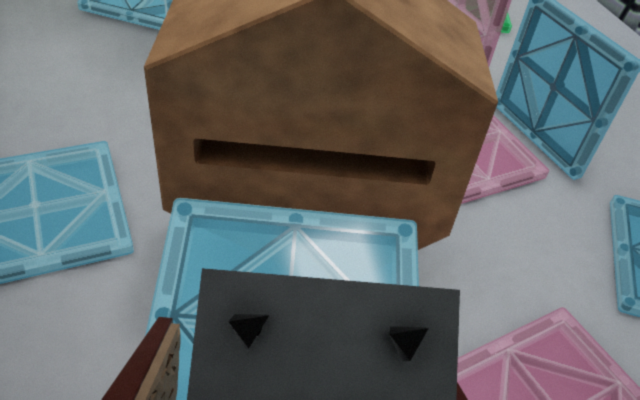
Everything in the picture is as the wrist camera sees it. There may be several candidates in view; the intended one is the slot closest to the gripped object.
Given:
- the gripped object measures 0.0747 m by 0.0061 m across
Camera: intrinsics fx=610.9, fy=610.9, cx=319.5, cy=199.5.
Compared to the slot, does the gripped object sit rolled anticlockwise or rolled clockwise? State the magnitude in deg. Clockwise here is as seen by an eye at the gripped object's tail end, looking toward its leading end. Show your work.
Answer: Across its leading end, its midline runs from (177, 201) to (412, 224)
Matched to the slot, that would run from (177, 202) to (413, 223)
So it's rolled about 1° clockwise
Final answer: Clockwise, 1°
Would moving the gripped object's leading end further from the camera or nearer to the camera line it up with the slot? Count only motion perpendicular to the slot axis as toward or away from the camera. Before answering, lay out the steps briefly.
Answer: Leading end at (296, 212), slot at (314, 162)
Gap along the axis ≈ 21.1 mm
Pushed straight in, it lands at (300, 167)
Its miss has a component of 6.2 px further from the camera
Scale that way ≈ 2.24 px/mm
Offset = 6.2 / 2.24 = 2.8 mm
Final answer: Nearer
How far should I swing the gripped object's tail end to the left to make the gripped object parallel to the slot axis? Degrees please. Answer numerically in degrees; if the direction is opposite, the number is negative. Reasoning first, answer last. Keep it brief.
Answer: Leading end at (296, 212)
10 mm back along its center line: (293, 241)
If it were straight, that would be at (294, 237)
The difference has a component of 0.0 px to the left
At about 3.33 px/mm, that's 0.0 / 3.33 = 0.0 mm
Its tail end leans asin(0.0 / 10) = 0° that way
Final answer: 0
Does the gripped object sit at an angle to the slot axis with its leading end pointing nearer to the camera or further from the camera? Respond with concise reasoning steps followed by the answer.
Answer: If it were straight, the gripped object would be seen about 46° from end-on
It's seen about 60° from end-on
Its tail end leans 60 - 46 = 14° further from the camera, so its leading end points nearer to the camera
Final answer: Nearer
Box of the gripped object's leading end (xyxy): [176, 196, 415, 228]
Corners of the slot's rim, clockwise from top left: (193, 138), (436, 161), (429, 185), (194, 163)
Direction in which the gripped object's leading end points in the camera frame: [0.06, -0.85, 0.53]
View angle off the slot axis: 42°
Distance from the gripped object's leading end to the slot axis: 5.2 mm
